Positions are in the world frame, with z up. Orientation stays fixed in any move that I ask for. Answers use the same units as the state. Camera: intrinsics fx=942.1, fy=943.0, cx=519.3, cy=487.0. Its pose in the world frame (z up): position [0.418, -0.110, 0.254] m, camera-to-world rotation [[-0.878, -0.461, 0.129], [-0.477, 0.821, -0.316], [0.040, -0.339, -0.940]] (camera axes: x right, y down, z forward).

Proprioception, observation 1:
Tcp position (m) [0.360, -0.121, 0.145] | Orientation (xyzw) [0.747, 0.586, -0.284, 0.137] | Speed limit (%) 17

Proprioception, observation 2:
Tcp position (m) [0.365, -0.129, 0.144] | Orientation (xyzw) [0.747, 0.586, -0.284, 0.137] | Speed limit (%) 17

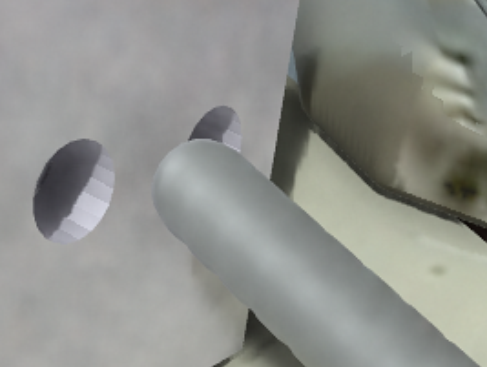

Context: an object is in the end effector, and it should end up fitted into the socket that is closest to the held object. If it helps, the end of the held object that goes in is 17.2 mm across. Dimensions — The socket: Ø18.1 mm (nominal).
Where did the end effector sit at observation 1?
[0.360, -0.121, 0.145]
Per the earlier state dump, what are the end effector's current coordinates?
[0.365, -0.129, 0.144]
